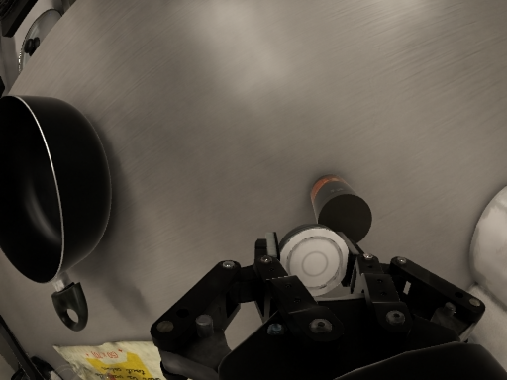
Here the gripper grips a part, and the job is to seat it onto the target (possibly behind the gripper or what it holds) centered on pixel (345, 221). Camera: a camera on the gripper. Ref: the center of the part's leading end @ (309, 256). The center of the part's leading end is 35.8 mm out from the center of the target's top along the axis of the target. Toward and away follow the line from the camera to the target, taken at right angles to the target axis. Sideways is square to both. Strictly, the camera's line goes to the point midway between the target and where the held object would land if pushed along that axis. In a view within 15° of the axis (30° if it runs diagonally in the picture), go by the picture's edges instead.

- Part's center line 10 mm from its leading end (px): (313, 262)
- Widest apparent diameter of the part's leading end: 68 px
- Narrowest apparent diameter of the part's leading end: 61 px
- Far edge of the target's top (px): (352, 245)
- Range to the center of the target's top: 18.5 cm
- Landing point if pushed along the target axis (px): (307, 233)
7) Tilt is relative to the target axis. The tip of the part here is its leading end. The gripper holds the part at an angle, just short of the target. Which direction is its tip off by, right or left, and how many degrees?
Left, 12 degrees
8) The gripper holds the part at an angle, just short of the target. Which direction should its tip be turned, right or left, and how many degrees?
Right, 12 degrees
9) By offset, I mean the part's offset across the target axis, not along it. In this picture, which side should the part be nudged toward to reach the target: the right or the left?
It should be nudged toward the right.
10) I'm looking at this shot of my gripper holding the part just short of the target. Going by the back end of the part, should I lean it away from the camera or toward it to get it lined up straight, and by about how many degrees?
Away from the camera, 4°
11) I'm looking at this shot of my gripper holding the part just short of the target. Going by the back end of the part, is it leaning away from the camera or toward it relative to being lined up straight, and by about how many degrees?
Toward the camera, 4°
